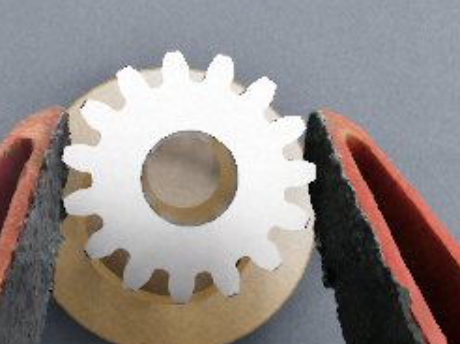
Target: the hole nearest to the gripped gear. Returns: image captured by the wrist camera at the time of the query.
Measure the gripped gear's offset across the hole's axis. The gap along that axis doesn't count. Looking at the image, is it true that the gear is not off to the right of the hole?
No

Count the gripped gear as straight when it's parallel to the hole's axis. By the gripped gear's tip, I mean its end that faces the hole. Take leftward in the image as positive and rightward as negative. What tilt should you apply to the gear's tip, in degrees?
-2.5°

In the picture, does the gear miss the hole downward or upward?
It misses upward in the picture.

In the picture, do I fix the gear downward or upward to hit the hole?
Fix it downward in the picture.

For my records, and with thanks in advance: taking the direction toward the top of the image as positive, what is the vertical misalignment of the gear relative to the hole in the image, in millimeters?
+10.6 mm

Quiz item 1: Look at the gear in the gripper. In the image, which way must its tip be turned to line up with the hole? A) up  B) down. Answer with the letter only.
B

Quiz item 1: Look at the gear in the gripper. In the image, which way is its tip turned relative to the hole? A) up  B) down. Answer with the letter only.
A
